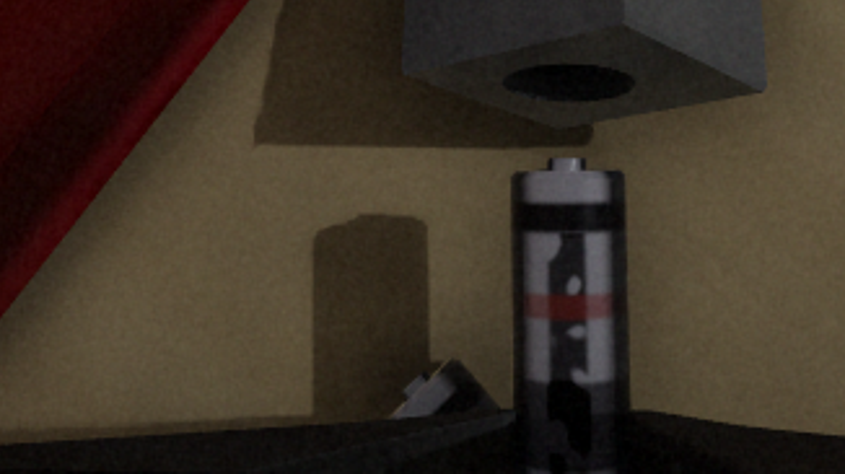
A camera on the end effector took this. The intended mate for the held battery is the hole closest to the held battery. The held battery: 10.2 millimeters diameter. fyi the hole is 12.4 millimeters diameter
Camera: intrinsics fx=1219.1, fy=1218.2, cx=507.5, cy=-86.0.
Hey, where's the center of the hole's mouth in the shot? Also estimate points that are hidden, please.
[568, 84]

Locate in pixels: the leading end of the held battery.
[567, 158]

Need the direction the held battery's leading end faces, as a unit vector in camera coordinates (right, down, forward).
[-0.01, -0.99, 0.16]

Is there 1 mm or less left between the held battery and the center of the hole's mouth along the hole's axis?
No

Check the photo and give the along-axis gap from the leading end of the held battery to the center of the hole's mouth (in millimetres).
7.9 mm

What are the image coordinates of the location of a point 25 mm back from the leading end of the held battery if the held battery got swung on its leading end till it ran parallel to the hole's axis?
[567, 466]

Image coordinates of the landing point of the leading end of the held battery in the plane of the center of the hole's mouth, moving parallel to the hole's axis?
[567, 73]

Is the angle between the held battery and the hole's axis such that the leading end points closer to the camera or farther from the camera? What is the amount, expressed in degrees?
Closer, 15 degrees

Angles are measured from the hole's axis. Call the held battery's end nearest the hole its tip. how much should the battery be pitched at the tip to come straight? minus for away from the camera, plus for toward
-15°

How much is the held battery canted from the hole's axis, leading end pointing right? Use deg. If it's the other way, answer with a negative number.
-1

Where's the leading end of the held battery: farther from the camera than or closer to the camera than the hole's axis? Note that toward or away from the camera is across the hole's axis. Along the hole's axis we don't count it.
Closer

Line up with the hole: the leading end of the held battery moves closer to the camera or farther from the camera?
Farther

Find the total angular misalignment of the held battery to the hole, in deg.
15 degrees
